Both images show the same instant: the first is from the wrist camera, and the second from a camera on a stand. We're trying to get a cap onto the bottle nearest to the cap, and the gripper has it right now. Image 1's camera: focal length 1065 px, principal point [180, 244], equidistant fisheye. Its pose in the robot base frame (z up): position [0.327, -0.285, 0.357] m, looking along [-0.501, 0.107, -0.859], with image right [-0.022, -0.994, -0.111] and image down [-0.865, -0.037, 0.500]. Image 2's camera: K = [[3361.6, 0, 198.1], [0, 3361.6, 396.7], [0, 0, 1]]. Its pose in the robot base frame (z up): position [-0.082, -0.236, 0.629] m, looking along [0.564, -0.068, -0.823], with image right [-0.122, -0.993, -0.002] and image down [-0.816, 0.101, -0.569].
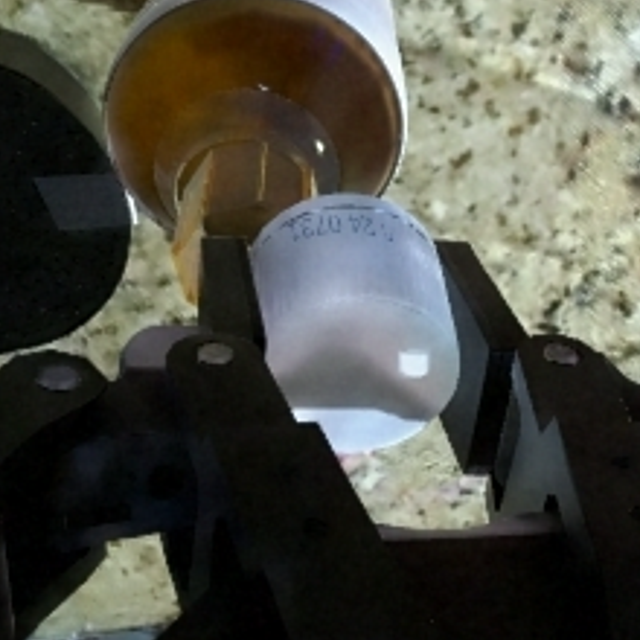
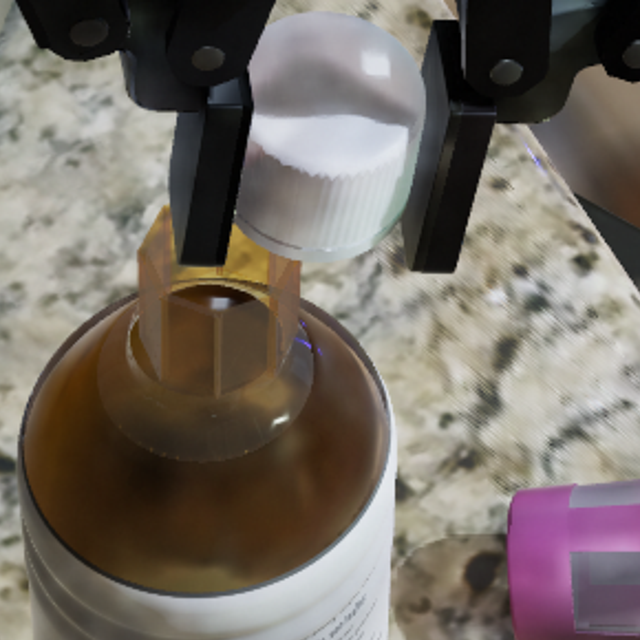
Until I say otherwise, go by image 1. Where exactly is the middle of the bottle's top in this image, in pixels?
[247, 265]
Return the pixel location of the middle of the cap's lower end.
[342, 275]
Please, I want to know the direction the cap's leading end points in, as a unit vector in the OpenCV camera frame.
[0.06, -0.58, 0.81]
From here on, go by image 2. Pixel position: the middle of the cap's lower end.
[312, 179]
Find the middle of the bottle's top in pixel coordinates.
[219, 252]
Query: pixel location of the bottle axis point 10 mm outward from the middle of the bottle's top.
[219, 213]
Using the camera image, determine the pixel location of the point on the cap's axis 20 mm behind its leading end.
[324, 107]
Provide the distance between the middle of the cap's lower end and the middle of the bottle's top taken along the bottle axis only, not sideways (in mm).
10.0 mm
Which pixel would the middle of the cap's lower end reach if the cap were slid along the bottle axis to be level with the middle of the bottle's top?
[311, 218]
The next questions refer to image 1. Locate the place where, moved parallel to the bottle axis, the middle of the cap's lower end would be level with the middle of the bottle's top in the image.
[340, 243]
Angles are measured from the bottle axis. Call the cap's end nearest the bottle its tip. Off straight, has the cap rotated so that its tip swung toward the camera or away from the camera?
Toward the camera
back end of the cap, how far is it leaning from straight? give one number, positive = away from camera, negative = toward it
+5.5°
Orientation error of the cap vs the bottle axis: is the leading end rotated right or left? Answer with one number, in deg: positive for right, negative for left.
-3.0
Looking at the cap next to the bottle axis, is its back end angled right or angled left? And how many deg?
Right, 3.0°
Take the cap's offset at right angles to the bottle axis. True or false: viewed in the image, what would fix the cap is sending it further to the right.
False
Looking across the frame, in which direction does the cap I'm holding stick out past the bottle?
To the right.
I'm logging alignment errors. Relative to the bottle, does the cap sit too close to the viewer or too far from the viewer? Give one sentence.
It sits too close to the viewer.
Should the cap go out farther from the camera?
Yes
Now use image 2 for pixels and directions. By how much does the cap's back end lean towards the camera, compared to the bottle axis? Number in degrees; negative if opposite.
5.0
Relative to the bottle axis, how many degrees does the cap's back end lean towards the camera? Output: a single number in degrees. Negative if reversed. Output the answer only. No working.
5.0
